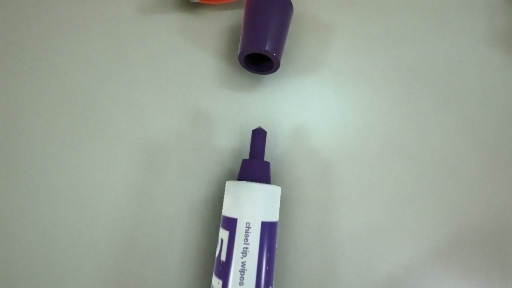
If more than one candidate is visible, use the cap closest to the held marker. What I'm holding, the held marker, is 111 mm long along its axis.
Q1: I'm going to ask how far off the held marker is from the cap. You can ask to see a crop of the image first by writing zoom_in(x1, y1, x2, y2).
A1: zoom_in(150, 10, 360, 220)
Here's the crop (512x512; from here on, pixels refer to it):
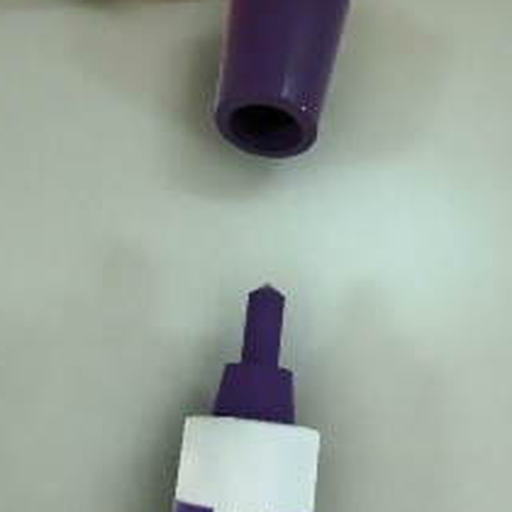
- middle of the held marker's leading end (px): (268, 282)
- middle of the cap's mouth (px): (265, 129)
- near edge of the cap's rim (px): (268, 105)
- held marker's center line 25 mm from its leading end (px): (247, 472)
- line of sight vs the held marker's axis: 71°
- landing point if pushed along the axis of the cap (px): (295, 130)

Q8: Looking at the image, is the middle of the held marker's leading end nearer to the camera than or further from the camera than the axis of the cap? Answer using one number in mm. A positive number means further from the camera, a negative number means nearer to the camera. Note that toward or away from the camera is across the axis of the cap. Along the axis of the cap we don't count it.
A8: -1.2

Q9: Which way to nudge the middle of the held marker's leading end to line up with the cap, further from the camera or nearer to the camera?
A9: further

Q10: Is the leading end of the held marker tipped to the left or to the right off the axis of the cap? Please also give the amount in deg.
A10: left, 4°

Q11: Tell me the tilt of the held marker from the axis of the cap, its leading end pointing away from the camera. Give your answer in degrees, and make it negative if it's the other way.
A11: +1

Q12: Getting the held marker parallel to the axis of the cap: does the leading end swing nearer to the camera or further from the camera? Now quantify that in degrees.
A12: nearer, 1°
